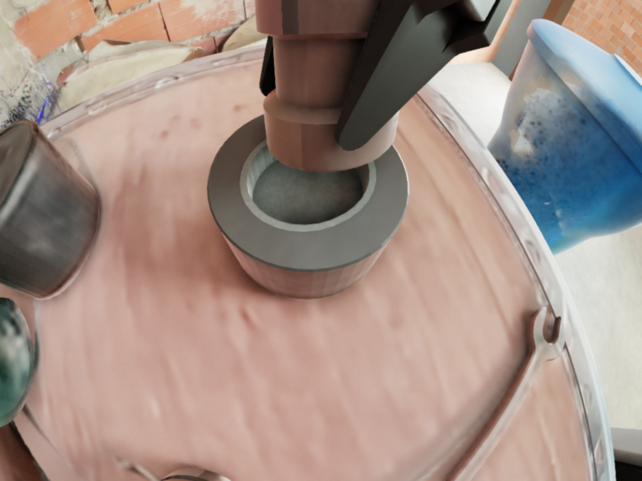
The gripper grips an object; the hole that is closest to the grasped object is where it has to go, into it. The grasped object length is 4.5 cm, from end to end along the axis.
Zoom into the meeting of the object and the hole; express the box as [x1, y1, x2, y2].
[200, 0, 520, 320]
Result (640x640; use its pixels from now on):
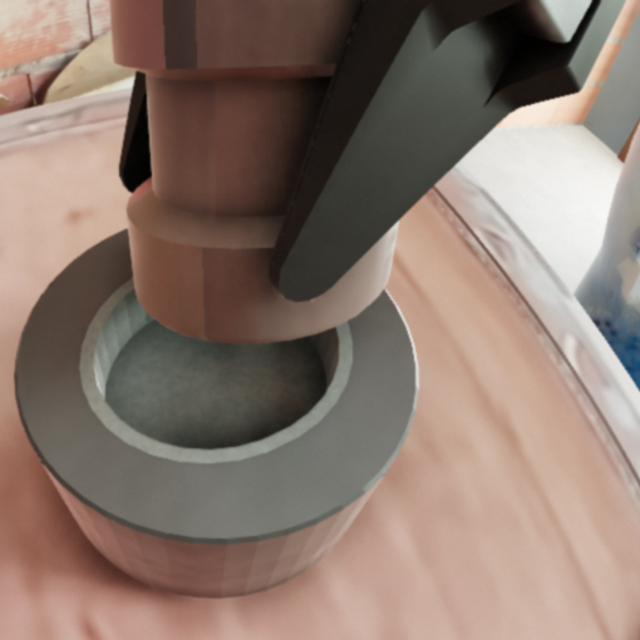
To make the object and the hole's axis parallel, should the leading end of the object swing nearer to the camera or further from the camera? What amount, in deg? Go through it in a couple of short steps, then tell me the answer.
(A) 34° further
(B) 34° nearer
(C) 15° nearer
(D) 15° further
If it were straight, the object would be seen about 44° from end-on
It's seen about 59° from end-on
Its top leans 59 - 44 = 15° further from the camera, so its leading end points nearer to the camera
Final answer: D
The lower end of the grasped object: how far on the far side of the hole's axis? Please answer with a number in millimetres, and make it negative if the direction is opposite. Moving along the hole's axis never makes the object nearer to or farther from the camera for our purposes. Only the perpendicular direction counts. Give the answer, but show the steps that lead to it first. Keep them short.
Leading end at (263, 273), hole at (217, 342)
Gap along the axis ≈ 10.8 mm
Pushed straight in, it lands at (257, 322)
Its miss has a component of 23.0 px further from the camera
Scale that way ≈ 5.26 px/mm
Offset = 23.0 / 5.26 = 4.4 mm
Final answer: 4.4
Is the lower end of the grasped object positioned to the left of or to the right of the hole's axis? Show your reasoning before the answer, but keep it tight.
Leading end at (263, 273), hole at (217, 342)
Gap along the axis ≈ 10.8 mm
Pushed straight in, it lands at (257, 322)
Its miss has a component of 37.6 px to the right
Scale that way ≈ 6.78 px/mm
Offset = 37.6 / 6.78 = 5.5 mm
Final answer: right
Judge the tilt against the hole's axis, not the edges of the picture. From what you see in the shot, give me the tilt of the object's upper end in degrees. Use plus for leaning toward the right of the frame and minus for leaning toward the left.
-8°
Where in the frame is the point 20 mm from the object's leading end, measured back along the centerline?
(255, 133)
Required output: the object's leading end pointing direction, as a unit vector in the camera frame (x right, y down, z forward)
[0.06, 0.63, 0.78]
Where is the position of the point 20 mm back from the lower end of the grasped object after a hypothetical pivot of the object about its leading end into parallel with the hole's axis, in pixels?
(278, 152)
